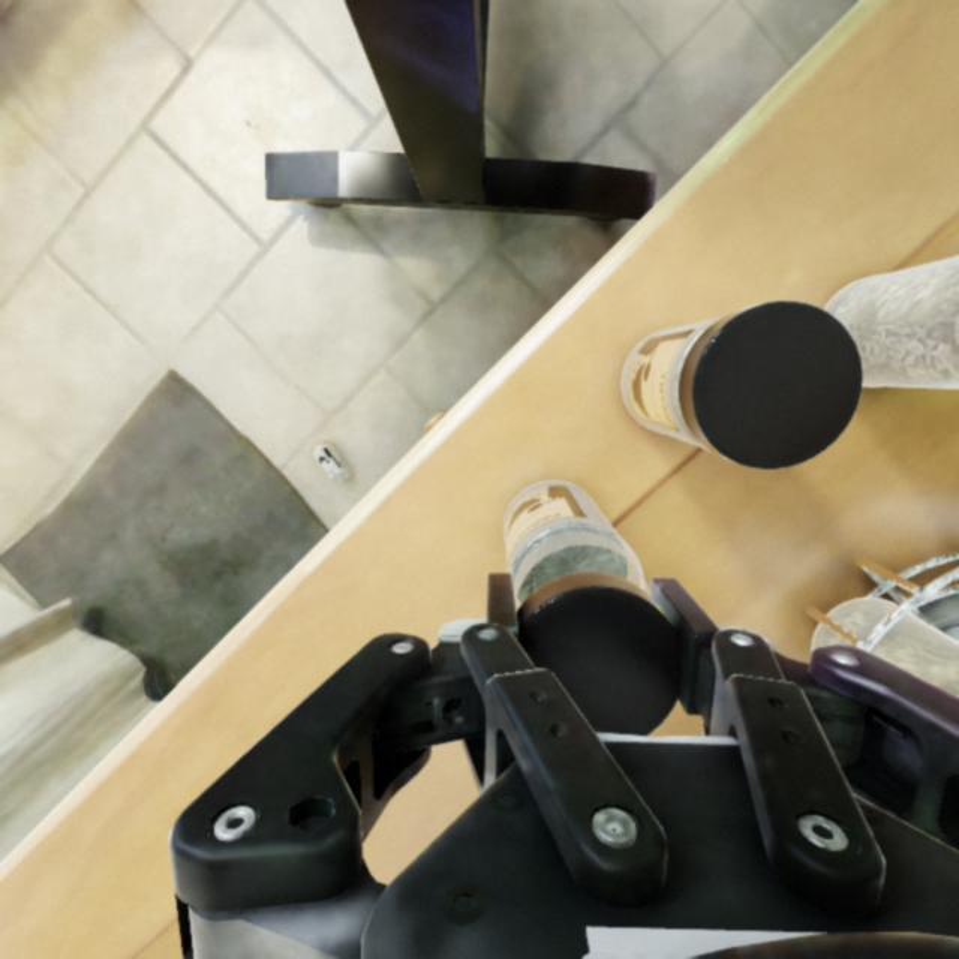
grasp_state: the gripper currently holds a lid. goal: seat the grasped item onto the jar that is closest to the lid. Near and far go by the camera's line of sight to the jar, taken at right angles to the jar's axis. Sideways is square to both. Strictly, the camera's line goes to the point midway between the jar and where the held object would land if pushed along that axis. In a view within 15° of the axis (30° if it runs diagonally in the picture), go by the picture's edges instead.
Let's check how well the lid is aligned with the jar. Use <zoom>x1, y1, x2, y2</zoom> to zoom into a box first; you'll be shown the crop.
<zoom>460, 390, 830, 760</zoom>
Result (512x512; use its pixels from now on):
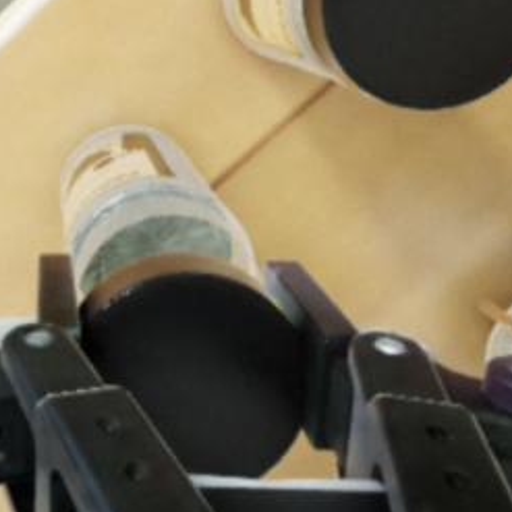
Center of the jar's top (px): (160, 278)
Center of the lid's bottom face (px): (176, 359)
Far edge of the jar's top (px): (190, 361)
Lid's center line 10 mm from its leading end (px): (185, 384)
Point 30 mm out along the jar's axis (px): (183, 340)
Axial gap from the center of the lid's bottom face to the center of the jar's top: 2.6 cm
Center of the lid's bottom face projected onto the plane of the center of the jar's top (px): (157, 303)
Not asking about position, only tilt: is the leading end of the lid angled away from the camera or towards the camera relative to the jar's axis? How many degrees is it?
Away, 2.4°
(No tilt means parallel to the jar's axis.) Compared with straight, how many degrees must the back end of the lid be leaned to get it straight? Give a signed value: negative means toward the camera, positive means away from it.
+2.4°
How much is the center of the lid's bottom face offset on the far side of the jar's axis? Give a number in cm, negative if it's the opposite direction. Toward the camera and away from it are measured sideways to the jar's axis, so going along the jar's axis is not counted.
0.5
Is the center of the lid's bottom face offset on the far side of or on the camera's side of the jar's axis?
Far side
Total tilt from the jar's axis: 2.5°
